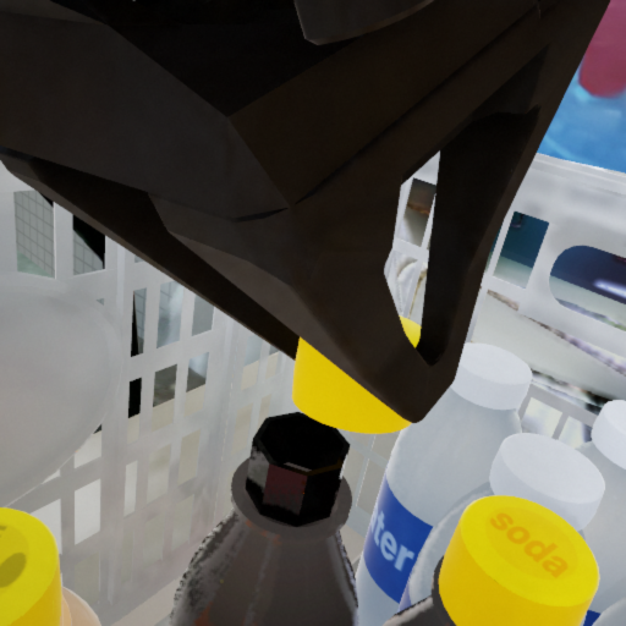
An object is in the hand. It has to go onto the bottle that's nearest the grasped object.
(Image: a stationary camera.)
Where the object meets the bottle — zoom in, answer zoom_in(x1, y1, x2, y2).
zoom_in(190, 320, 450, 580)
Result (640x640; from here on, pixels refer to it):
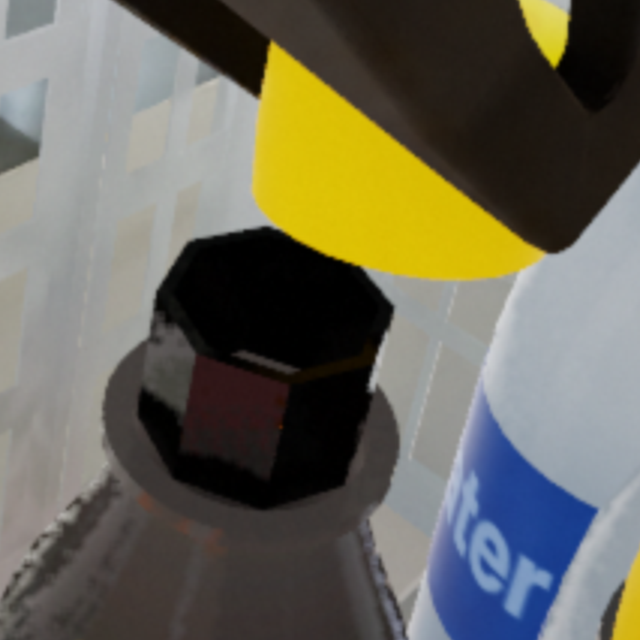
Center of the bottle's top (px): [277, 299]
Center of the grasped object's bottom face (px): [401, 204]
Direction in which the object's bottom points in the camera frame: [-0.15, 0.95, 0.28]
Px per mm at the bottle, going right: 10.5
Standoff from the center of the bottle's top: 14.1 mm
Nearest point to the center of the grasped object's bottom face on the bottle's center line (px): [302, 177]
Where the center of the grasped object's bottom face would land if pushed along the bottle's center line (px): [372, 326]
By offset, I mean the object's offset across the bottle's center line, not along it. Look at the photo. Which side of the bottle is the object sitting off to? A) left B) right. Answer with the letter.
B
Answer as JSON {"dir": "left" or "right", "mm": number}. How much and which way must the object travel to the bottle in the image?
{"dir": "left", "mm": 9.4}
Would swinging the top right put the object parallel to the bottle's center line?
Yes
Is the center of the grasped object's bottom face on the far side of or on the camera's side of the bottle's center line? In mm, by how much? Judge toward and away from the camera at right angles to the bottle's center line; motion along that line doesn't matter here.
0.5 mm to the camera's side
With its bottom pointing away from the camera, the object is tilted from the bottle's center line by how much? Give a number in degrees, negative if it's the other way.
-9
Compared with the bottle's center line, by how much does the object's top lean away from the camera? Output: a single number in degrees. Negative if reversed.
9
